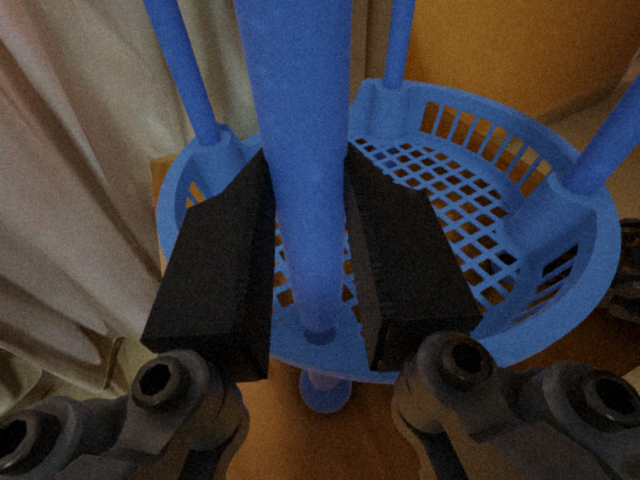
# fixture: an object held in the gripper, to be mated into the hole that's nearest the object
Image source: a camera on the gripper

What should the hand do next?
It's lined up and straight, so slide it straight in.
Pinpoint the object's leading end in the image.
(319, 315)
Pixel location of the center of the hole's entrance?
(319, 327)
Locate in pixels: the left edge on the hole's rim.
(301, 329)
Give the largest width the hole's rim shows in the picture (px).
37 px
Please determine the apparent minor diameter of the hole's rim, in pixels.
35 px
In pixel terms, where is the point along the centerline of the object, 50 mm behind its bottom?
(313, 247)
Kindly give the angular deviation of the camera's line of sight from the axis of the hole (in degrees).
24°
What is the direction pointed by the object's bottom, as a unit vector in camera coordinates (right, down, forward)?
[0.04, 0.67, 0.74]
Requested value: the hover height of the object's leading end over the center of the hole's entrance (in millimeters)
12.2 mm
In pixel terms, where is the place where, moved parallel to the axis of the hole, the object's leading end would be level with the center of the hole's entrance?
(320, 326)
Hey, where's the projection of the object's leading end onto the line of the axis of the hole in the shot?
(318, 316)
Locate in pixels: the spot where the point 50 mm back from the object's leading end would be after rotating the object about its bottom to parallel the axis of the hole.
(312, 250)
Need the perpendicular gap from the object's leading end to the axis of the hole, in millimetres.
0.3 mm
